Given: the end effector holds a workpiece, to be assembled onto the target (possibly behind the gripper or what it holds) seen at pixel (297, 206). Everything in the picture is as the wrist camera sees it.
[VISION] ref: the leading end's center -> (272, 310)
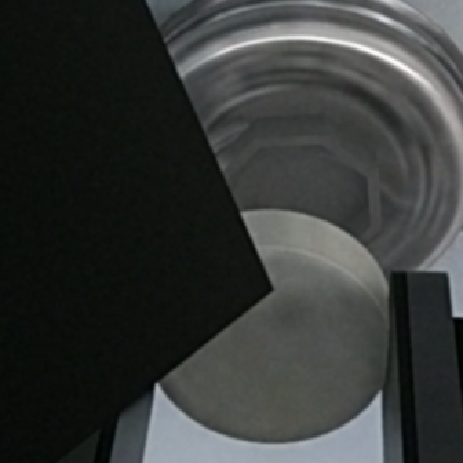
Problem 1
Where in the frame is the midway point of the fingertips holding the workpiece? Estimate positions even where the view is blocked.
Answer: (268, 356)
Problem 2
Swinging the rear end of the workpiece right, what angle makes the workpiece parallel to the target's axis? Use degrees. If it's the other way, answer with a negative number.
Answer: 0.4
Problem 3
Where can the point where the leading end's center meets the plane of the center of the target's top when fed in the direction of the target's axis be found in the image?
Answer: (279, 205)
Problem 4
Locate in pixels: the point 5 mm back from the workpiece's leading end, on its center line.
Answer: (270, 334)
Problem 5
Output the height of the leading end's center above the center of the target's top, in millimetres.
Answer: 23
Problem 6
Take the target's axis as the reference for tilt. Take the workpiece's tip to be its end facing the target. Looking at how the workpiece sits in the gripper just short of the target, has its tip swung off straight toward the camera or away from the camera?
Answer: Its tip has swung 2.7° away from the camera.
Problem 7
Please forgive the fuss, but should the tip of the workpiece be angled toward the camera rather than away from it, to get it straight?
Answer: Yes
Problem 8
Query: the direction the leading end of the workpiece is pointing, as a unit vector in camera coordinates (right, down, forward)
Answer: [0.03, -0.45, 0.89]
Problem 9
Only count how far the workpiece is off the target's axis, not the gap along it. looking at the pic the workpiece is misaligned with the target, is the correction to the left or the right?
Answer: to the right
